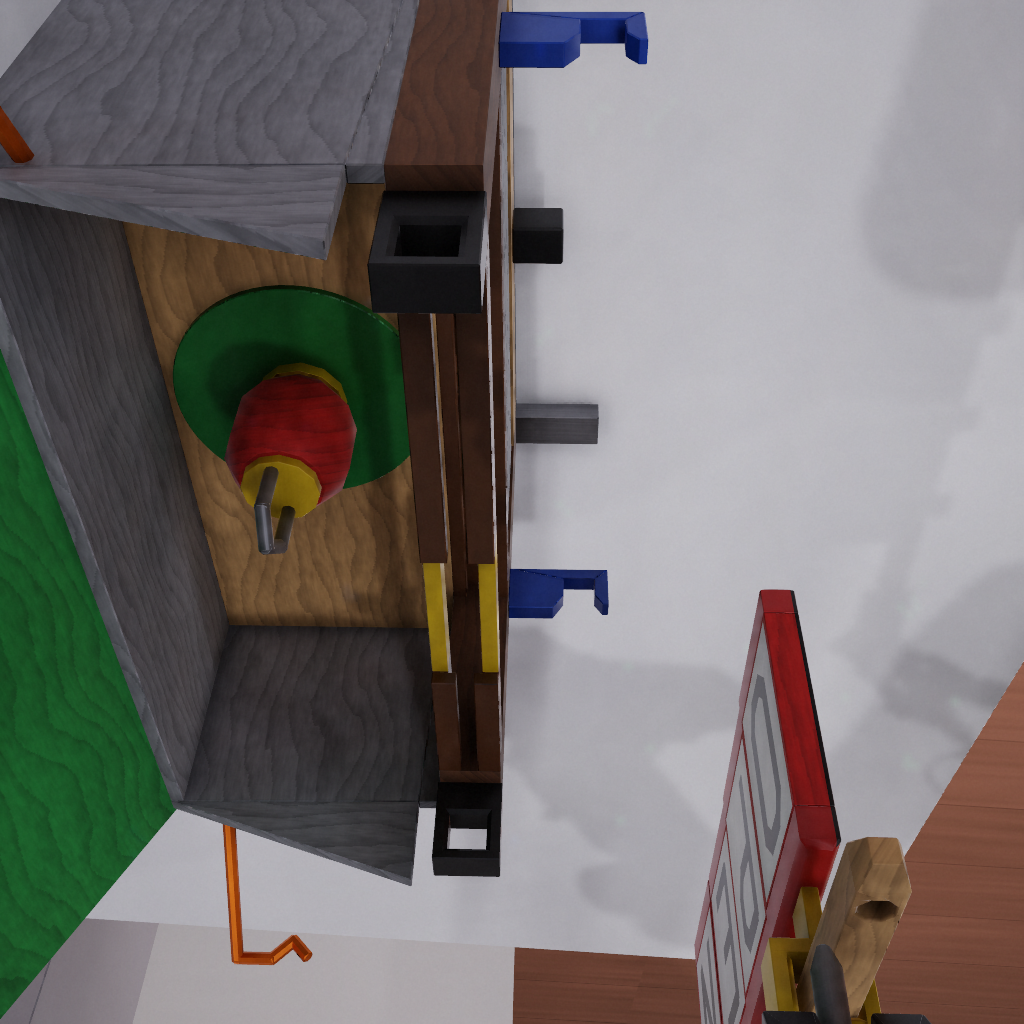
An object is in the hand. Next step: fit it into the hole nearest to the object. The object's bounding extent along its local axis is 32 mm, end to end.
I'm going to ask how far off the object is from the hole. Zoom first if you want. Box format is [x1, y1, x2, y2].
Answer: [720, 774, 970, 1024]
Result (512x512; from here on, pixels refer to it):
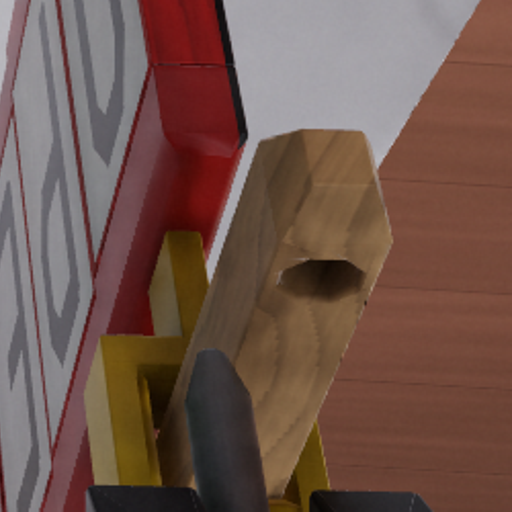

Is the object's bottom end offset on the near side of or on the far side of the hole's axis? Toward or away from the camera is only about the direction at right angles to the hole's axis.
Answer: far side

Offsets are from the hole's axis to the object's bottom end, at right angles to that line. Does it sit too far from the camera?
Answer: Yes.

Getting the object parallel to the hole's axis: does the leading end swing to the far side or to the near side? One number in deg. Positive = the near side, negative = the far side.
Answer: -4

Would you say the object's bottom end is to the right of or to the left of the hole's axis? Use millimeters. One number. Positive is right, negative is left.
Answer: -9.6

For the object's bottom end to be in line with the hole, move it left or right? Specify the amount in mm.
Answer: 9.6 mm right

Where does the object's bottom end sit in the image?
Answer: [210, 351]

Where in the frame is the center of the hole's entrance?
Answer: [320, 280]

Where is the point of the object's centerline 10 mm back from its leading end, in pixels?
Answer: [229, 476]

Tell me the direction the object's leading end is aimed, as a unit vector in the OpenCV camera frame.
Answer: [0.02, -0.74, 0.67]

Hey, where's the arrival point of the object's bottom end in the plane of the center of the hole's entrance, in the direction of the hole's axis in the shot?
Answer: [206, 332]

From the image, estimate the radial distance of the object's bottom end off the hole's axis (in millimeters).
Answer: 11.8
